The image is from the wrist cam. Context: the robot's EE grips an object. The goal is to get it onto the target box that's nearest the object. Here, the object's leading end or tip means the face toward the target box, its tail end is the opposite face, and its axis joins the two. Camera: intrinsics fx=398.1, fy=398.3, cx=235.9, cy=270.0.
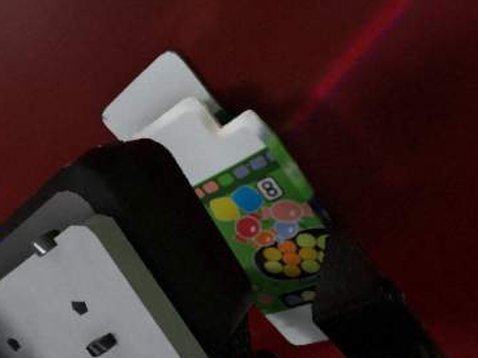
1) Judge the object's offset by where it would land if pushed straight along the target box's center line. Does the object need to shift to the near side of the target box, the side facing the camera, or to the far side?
far

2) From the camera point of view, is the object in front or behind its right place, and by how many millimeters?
In front, 3.8 mm

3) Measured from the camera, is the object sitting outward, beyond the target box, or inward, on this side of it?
Inward

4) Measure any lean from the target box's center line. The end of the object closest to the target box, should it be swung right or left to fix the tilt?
It should be swung left.

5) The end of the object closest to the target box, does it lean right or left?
It leans right.

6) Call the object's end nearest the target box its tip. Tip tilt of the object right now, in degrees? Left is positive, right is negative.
-8°

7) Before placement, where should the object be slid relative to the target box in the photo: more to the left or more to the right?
It should be slid more to the left.

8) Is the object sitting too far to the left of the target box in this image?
No
